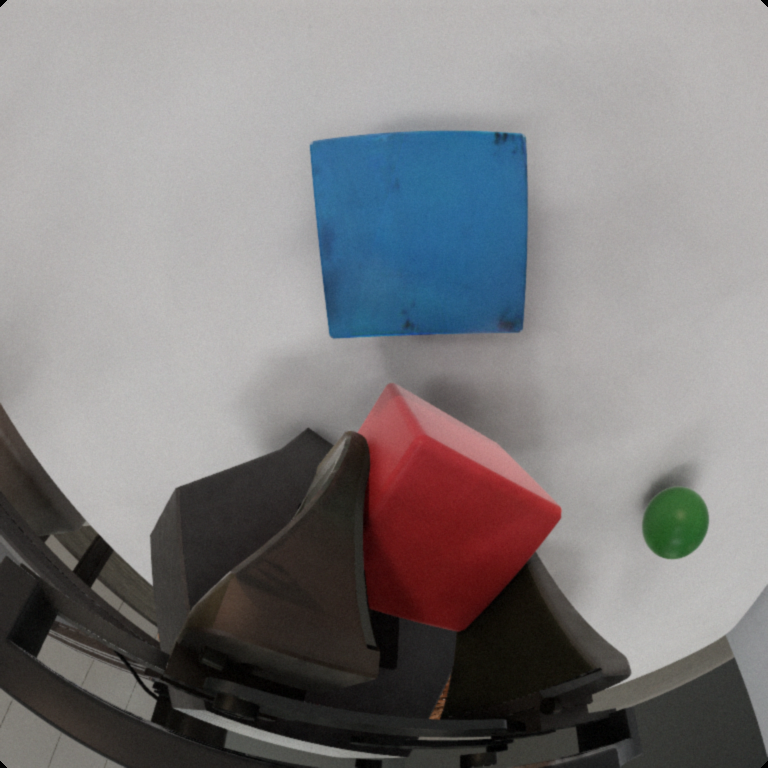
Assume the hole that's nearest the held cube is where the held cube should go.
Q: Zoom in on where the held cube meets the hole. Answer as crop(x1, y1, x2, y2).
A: crop(140, 250, 590, 700)
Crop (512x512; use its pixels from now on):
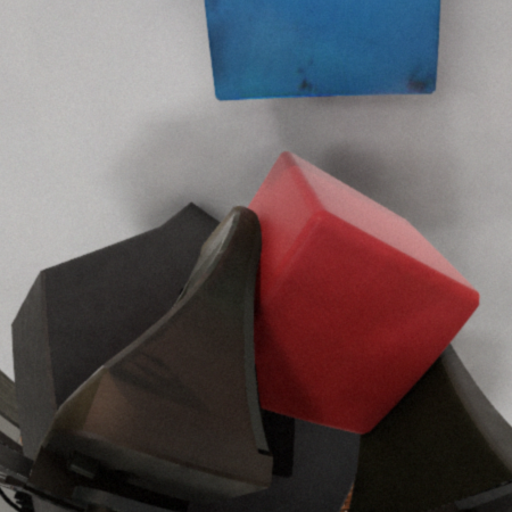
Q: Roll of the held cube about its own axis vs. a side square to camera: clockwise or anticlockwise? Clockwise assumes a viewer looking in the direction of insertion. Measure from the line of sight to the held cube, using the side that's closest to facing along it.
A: Anticlockwise
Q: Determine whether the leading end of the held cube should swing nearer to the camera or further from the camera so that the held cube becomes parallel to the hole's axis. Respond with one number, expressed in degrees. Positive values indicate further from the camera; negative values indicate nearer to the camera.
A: 8
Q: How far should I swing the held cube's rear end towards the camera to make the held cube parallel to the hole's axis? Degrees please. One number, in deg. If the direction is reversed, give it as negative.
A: 8
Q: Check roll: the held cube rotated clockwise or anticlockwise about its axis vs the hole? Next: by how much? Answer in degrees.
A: 0°
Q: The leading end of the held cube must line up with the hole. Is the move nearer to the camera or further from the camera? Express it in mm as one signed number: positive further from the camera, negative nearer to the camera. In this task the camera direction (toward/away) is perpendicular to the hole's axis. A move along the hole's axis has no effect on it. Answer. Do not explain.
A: -2.3
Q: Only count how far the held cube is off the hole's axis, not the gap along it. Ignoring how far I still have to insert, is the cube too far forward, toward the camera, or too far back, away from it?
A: It's too far back.
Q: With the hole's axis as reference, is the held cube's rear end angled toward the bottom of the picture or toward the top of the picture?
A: Up
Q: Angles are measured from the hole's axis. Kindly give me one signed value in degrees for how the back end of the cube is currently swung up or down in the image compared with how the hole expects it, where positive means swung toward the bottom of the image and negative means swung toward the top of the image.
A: -17°
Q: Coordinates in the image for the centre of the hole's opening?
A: (233, 383)
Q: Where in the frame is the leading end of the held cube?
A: (277, 356)
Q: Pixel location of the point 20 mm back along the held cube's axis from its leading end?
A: (316, 306)
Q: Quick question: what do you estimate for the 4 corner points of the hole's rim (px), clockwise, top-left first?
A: (182, 285), (298, 351), (292, 479), (139, 423)
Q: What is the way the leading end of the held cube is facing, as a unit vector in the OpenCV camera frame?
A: [-0.53, 0.84, 0.15]
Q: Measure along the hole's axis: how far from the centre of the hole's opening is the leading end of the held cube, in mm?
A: 19.3 mm
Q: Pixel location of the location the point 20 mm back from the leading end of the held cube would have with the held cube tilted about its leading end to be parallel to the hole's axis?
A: (326, 326)
